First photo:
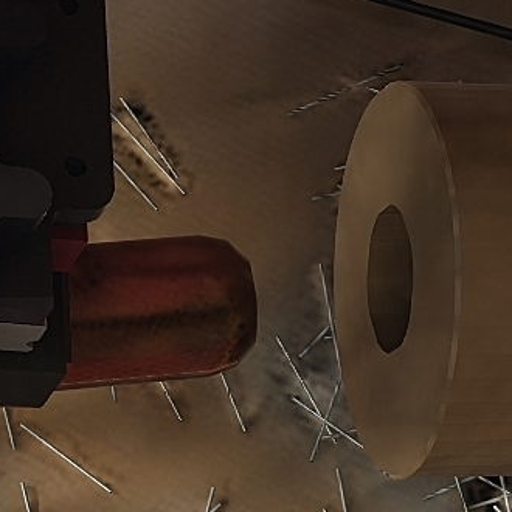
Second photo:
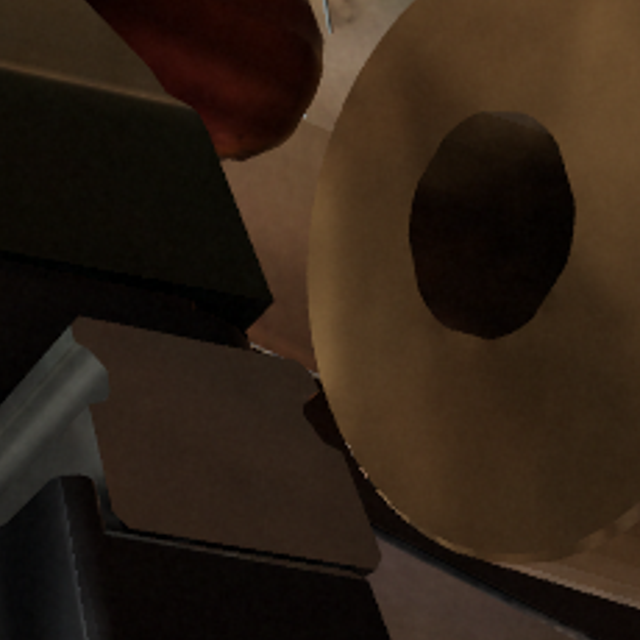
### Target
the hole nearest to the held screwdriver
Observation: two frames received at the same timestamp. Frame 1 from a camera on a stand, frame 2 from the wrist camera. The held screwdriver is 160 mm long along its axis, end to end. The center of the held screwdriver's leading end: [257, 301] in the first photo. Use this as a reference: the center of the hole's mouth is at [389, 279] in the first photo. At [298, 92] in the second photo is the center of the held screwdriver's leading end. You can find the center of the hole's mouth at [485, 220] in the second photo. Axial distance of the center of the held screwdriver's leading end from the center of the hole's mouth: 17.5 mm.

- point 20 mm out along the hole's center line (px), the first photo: [255, 278]
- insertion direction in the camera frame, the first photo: [0.95, 0.02, 0.31]
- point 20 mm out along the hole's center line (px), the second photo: [292, 156]
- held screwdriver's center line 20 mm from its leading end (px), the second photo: [110, 8]
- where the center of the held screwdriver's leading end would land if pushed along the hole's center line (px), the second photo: [457, 145]
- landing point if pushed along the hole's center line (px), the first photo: [372, 301]

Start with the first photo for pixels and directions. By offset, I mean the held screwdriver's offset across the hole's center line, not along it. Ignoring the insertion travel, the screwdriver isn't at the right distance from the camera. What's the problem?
It's too far from the camera.

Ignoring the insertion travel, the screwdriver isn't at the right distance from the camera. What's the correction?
Bring it closer to the camera.

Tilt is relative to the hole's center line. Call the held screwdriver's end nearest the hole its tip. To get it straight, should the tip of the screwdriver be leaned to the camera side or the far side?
Lean it 9° to the far side.
